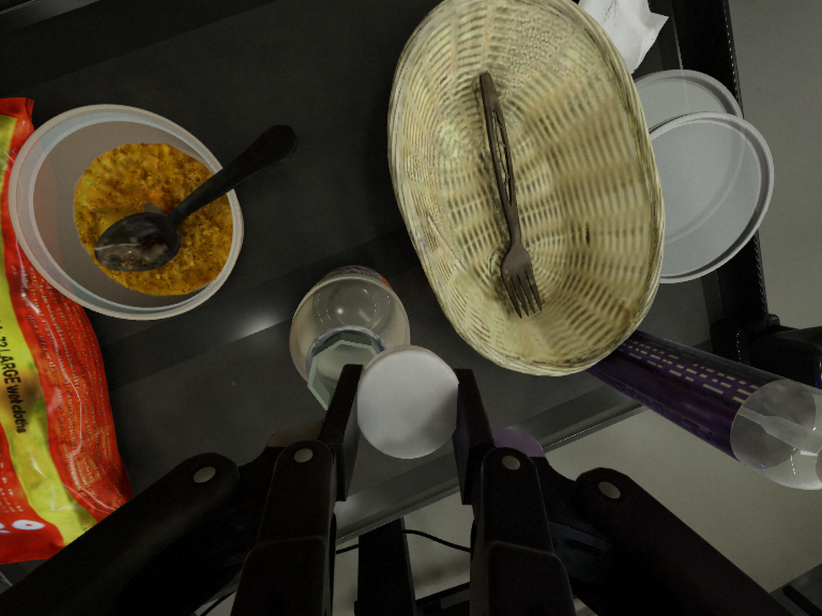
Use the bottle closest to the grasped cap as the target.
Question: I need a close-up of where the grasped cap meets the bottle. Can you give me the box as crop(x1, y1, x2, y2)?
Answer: crop(290, 286, 620, 616)
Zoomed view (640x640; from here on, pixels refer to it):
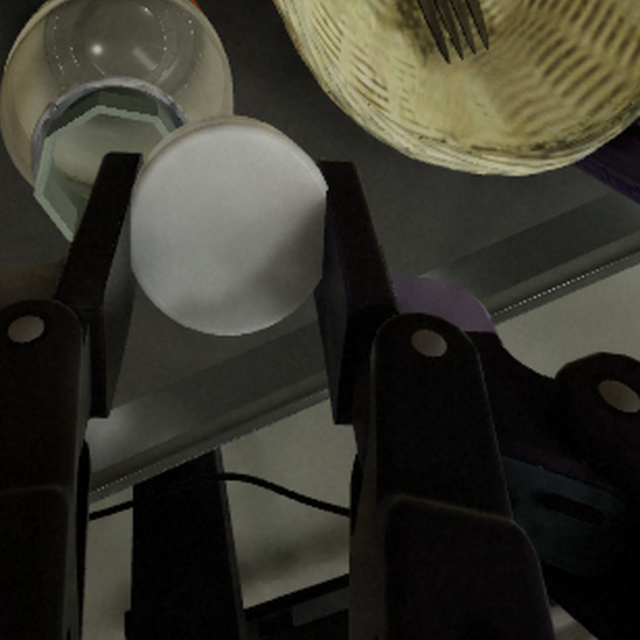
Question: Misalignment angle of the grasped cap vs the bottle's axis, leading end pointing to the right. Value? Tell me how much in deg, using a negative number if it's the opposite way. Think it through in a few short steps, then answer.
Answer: Leading end at (226, 210)
10 mm back along its center line: (230, 223)
If it were straight, that would be at (233, 236)
The difference has a component of 2.6 px to the left
At about 6.09 px/mm, that's 2.6 / 6.09 = 0.4 mm
Its back end leans asin(0.4 / 10) = 2° that way, so its leading end points to the right
So: +2
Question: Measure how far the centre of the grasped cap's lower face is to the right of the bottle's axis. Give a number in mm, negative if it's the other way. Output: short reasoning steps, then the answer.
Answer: Leading end at (226, 210), bottle at (112, 179)
Gap along the axis ≈ 6.9 mm
Pushed straight on, it lands at (222, 194)
Its miss has a component of 108.2 px to the right
Scale that way ≈ 5.41 px/mm
Offset = 108.2 / 5.41 = 20.0 mm
So: +20.0
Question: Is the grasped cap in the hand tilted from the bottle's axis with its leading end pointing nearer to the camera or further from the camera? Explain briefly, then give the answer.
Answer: If it were straight, the grasped cap would be seen about 26° from end-on
It's seen about 13° from end-on
Its back end leans 26 - 13 = 13° nearer to the camera, so its leading end points further from the camera
So: Further
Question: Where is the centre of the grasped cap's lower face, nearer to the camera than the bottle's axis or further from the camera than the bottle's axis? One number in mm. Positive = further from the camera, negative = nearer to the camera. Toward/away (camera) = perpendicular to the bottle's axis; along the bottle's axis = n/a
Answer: +5.1
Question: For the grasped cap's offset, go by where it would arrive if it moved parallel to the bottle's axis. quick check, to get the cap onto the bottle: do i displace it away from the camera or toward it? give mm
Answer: toward the camera, 5.1 mm
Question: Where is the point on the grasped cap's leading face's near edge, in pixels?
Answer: (219, 114)
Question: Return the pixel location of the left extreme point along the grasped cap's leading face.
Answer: (130, 219)
